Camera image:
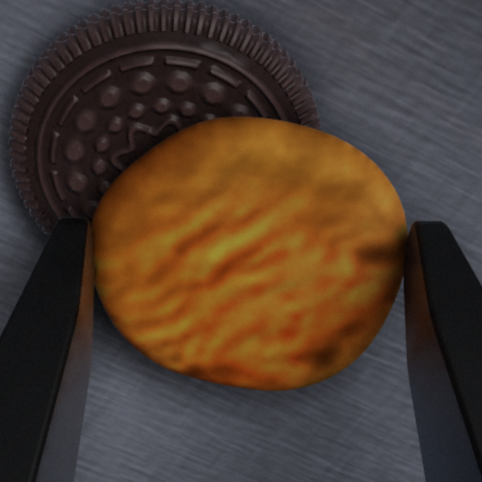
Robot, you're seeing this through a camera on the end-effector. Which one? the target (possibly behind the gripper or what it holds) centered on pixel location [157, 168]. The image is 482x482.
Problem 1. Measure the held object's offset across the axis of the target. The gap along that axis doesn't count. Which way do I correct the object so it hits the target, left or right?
left
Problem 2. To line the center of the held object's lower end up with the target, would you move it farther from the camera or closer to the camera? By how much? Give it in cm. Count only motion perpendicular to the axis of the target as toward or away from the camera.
1.27 cm closer
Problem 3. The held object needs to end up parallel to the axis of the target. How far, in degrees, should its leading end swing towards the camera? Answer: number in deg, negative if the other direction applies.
0
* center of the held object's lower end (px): (247, 249)
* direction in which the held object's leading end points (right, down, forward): [0.06, -0.44, 0.90]
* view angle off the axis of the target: 29°
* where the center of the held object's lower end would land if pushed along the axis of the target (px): (247, 245)
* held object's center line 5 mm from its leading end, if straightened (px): (249, 269)
